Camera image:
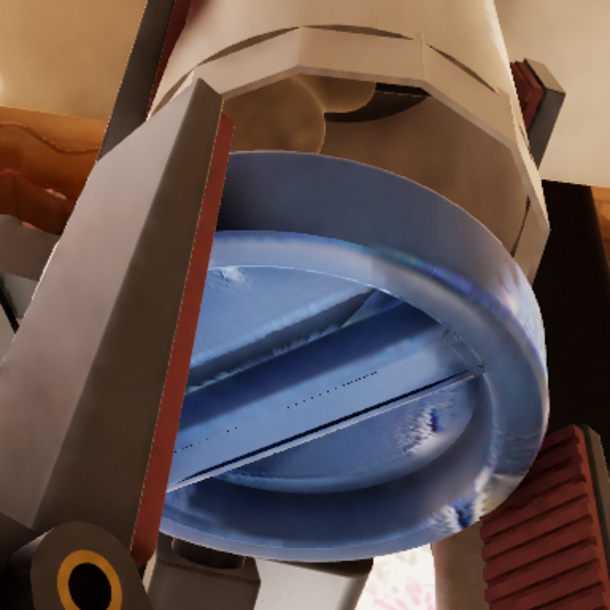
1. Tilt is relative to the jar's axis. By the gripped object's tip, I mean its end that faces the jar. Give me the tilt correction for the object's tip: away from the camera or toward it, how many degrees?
Away from the camera, 2°
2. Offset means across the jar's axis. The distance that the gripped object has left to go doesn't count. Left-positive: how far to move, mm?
-6 mm
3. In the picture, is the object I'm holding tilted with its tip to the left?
No
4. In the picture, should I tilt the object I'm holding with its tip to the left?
Yes
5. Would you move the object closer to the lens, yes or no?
Yes
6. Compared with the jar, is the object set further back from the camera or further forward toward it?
Further back
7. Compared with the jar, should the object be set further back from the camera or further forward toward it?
Further forward
